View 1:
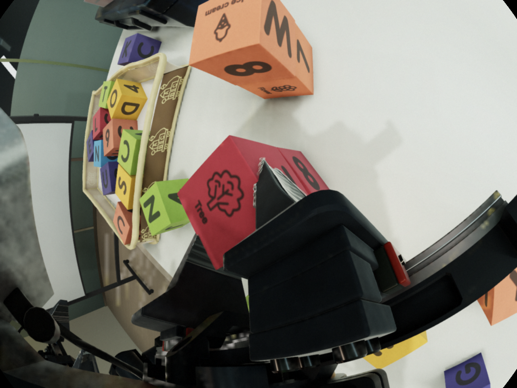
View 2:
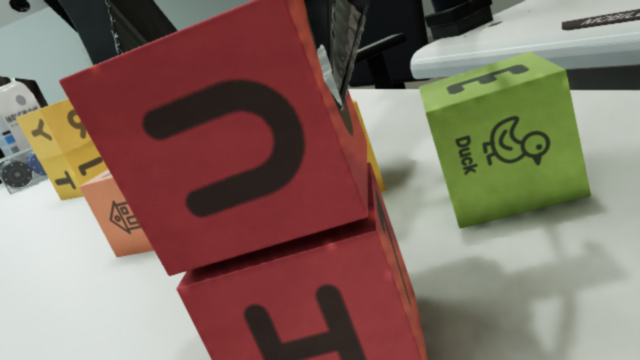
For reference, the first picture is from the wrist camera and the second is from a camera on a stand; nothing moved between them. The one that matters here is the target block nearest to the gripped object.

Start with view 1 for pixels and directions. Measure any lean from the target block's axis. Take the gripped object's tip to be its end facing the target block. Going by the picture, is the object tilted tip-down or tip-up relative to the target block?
tip-down

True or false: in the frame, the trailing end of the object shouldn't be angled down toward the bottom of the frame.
False

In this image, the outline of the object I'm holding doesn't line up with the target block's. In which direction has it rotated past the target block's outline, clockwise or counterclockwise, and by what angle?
Clockwise, 2°.

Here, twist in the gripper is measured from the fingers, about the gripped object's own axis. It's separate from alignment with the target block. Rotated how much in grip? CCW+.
-2°

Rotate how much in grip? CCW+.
+2°

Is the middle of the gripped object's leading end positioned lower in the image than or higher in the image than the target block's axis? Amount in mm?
0.2 mm higher
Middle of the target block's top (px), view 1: (272, 197)
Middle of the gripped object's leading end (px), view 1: (269, 198)
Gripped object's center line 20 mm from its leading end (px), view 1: (253, 201)
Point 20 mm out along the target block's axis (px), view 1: (257, 202)
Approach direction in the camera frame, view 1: [0.50, -0.12, 0.86]
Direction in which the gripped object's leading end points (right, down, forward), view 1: [0.51, -0.07, 0.85]
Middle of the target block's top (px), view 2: (285, 216)
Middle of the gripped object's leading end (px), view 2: (280, 201)
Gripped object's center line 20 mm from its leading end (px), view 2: (250, 134)
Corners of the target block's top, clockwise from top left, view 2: (223, 207), (370, 160), (378, 229), (173, 289)
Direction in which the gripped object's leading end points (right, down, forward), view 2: [0.35, 0.87, 0.34]
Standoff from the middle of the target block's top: 4.6 mm
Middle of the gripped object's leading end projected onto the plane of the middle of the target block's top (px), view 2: (286, 216)
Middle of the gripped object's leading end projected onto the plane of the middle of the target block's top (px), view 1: (272, 197)
